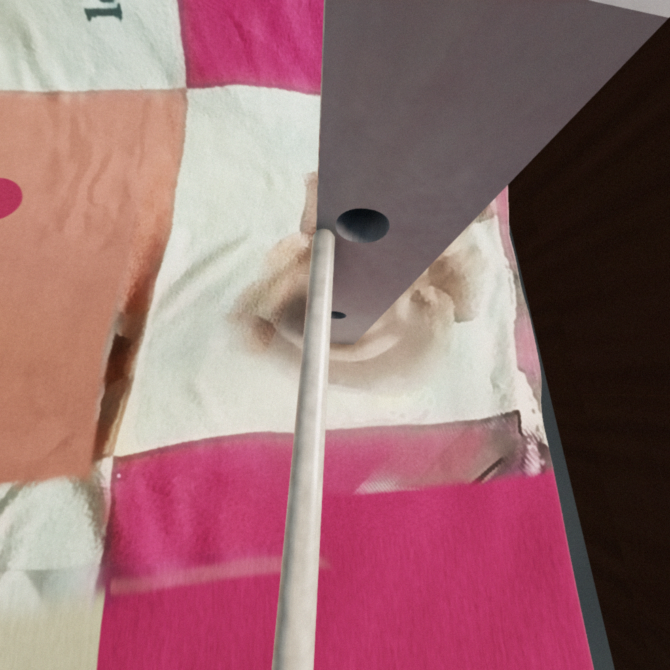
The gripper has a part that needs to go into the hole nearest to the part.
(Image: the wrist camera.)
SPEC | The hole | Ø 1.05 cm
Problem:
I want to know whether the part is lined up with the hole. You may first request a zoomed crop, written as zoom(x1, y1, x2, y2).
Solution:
zoom(200, 140, 440, 380)
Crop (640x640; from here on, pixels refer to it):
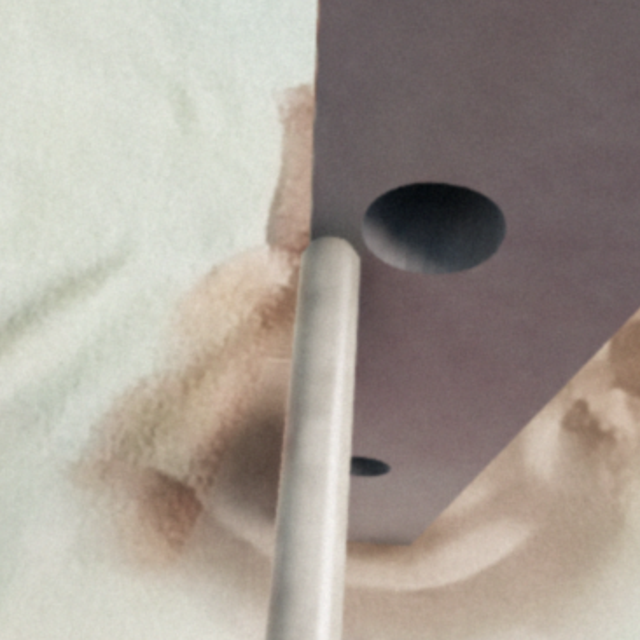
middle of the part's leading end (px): (331, 250)
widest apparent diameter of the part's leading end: 59 px
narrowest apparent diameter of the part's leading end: 35 px
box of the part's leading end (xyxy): [301, 231, 361, 267]
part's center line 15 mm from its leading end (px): (318, 432)
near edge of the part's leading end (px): (331, 231)
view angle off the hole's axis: 54°

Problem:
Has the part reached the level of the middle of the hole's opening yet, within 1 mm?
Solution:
yes
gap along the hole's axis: 0 mm
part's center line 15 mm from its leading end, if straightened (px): (312, 431)
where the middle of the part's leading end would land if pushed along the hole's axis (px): (331, 247)

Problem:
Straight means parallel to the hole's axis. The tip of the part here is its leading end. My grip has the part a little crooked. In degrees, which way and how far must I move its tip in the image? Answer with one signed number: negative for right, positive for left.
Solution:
-2°

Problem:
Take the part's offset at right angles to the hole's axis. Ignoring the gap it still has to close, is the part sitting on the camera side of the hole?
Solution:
No

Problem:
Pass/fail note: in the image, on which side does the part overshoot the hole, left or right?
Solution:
Left
